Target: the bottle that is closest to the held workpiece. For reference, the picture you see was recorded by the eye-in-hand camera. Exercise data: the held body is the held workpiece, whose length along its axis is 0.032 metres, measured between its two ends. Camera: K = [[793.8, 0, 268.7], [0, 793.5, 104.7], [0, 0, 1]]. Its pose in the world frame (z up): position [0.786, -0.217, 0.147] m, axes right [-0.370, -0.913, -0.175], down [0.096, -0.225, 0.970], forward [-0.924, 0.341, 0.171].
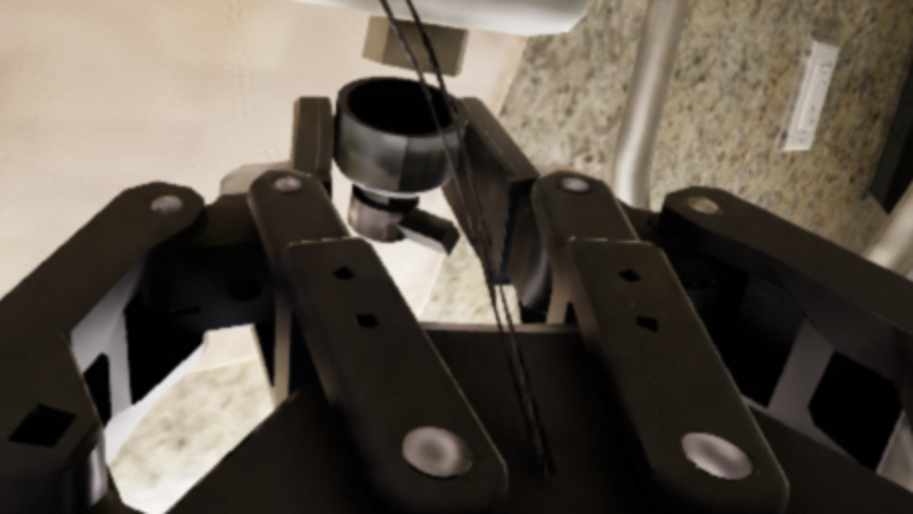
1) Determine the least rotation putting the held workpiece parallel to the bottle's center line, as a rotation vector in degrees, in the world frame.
[3, 22, 0]
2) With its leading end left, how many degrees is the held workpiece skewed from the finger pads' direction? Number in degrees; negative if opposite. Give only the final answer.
-3
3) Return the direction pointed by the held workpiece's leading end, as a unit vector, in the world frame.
[0.38, -0.05, -0.92]
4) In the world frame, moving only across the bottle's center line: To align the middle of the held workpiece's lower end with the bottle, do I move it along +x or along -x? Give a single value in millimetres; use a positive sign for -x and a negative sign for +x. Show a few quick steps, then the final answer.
Move right ≈ 0.2 mm, along [-0.19, -0.98, 0.00]
Move to the far side ≈ 3.6 mm, along [-0.98, 0.19, 0.00]
x: 0.2 × -0.19 + 3.6 × -0.98 = -3.6 mm
Answer: 3.6
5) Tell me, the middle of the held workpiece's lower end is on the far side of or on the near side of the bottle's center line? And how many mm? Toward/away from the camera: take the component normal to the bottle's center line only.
Hard to tell from this view: probably between 12.0 mm to the near side and 6.0 mm to the far side. A closer look or another angle would help.
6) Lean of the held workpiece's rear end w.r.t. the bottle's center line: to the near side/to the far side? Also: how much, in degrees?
Far side, 23 degrees
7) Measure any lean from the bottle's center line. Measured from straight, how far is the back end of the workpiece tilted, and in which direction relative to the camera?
23°, away from the camera
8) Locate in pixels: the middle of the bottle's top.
(410, 65)
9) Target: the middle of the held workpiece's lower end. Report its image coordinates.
(401, 102)
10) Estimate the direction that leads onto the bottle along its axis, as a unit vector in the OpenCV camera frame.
[0.18, -0.97, -0.17]
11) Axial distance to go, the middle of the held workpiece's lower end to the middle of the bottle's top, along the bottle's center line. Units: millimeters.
7.0 mm
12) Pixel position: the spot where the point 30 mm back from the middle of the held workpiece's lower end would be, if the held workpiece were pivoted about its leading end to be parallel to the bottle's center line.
(371, 247)
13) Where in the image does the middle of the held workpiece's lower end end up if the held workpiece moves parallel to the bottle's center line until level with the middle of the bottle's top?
(409, 67)
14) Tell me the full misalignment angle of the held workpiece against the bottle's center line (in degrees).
23 degrees
